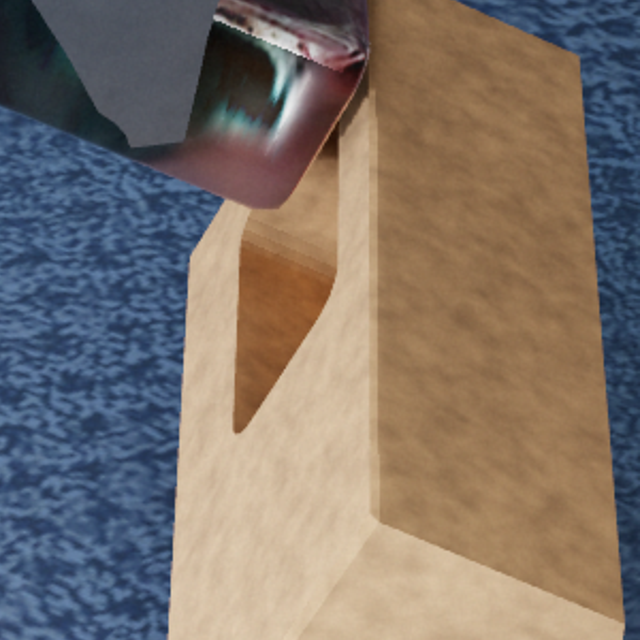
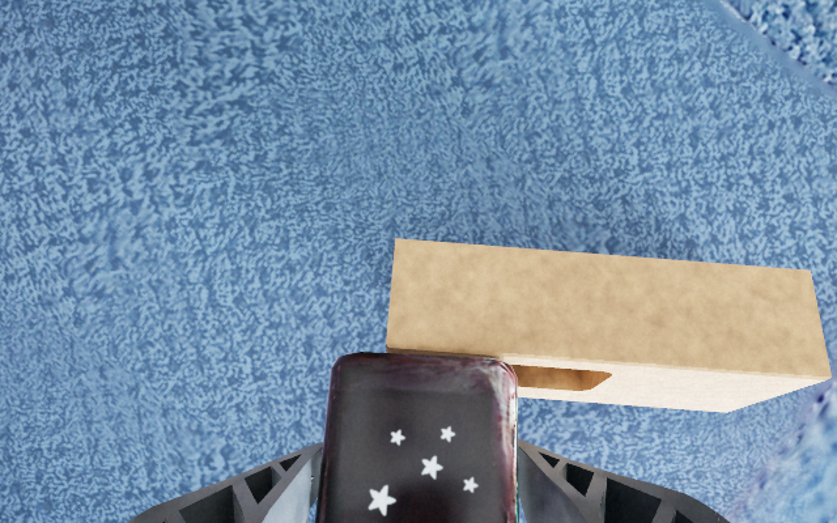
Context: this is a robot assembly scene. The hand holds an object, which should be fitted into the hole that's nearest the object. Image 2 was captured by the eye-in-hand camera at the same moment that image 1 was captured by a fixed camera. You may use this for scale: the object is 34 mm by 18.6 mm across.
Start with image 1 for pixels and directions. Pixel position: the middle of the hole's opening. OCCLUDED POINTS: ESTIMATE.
(286,254)
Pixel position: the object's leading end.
(321,57)
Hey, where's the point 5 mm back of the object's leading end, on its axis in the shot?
(272,37)
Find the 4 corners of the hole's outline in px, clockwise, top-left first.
(339,67), (337,288), (231,450), (240,224)
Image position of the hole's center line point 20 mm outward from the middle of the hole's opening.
(85,168)
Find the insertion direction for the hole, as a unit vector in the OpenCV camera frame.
[0.91, 0.37, 0.18]
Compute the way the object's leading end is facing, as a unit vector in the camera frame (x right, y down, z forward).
[0.92, 0.35, 0.19]
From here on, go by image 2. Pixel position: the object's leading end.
(424,365)
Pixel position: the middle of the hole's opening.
(517,376)
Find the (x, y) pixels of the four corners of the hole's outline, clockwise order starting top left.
(436,358), (617,372), (587,391), (430,380)
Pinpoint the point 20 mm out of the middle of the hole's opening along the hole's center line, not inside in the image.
(517,478)
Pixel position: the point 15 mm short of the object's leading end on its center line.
(420,446)
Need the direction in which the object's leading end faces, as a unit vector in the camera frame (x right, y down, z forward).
[0.05, -0.92, 0.38]
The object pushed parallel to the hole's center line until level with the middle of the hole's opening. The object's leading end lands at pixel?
(424,359)
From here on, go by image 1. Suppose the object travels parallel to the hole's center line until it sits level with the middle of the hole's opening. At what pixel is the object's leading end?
(333,63)
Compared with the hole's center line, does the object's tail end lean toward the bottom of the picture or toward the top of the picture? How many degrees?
1° down
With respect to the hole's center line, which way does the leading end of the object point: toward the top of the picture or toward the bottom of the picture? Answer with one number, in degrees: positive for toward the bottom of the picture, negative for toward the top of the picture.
-1
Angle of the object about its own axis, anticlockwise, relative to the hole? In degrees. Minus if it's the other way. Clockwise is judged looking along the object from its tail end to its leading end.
2
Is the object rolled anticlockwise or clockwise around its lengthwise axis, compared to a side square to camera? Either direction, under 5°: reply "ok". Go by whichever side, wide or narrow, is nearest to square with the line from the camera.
clockwise
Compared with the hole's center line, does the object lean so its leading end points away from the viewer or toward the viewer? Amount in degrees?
1° away
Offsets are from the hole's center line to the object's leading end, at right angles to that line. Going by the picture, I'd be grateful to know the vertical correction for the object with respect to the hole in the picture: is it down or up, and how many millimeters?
Down, 17 mm
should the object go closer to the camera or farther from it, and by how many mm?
closer to the camera, 13 mm
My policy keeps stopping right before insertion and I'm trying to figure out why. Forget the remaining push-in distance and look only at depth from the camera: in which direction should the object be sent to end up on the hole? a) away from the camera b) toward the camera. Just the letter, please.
b
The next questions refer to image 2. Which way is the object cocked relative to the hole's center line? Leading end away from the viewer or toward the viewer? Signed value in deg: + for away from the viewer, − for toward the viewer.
-1
